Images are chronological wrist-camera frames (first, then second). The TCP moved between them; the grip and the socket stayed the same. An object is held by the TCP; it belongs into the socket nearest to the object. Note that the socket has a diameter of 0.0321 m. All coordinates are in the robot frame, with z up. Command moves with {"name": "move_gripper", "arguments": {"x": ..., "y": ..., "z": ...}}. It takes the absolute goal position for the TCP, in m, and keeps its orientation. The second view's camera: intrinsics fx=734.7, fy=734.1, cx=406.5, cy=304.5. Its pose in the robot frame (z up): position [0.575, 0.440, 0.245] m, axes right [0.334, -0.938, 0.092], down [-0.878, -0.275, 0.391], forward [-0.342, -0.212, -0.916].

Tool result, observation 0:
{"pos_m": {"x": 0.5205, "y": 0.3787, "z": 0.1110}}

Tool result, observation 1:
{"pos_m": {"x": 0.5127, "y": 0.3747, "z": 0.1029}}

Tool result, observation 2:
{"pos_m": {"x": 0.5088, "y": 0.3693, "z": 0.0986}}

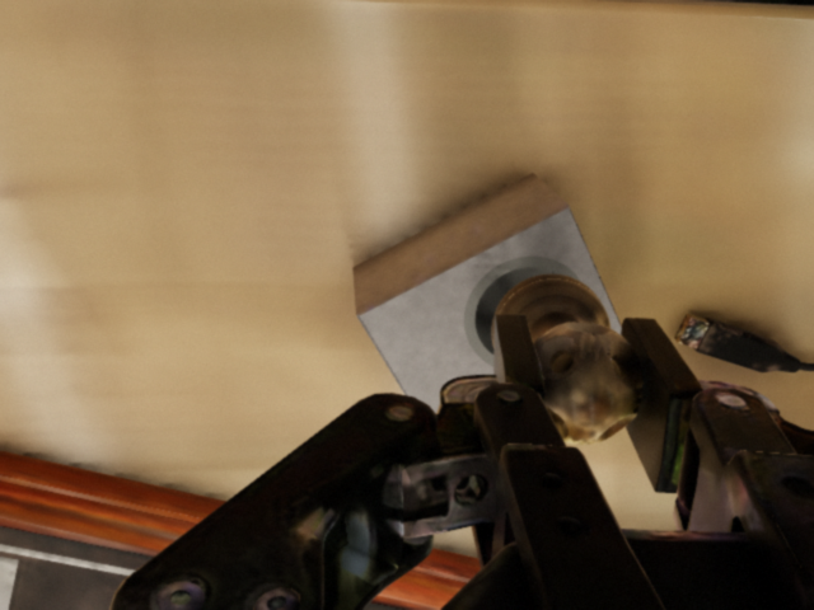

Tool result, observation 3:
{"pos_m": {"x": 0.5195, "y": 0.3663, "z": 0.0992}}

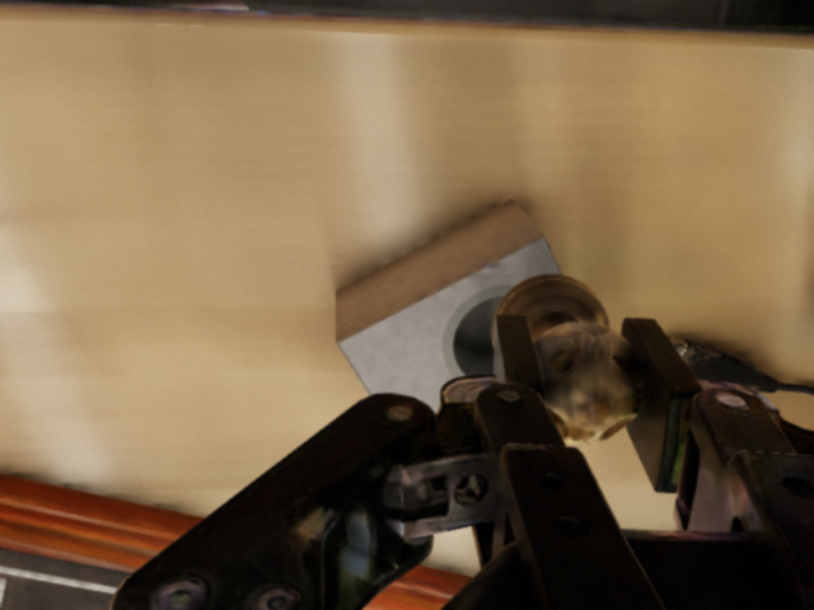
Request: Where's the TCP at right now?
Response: {"x": 0.5195, "y": 0.3663, "z": 0.0992}
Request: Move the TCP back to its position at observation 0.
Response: {"name": "move_gripper", "arguments": {"x": 0.5205, "y": 0.3787, "z": 0.1110}}
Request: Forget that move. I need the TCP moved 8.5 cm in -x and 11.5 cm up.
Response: {"name": "move_gripper", "arguments": {"x": 0.4345, "y": 0.3663, "z": 0.2142}}
